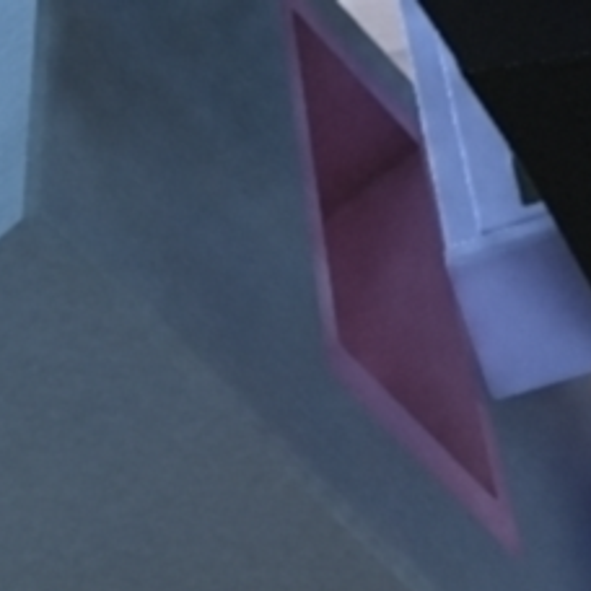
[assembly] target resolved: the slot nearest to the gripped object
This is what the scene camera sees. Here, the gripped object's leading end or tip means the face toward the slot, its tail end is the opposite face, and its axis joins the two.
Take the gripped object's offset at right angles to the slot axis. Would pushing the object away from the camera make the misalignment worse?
Yes
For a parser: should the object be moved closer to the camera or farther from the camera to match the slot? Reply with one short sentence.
It should be moved closer to the camera.
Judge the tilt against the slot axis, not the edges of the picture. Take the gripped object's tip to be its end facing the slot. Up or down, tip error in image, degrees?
Up 20°
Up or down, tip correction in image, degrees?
Down 20°
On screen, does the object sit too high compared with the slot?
Yes
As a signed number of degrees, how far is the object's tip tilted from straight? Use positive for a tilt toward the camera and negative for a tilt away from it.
+9°
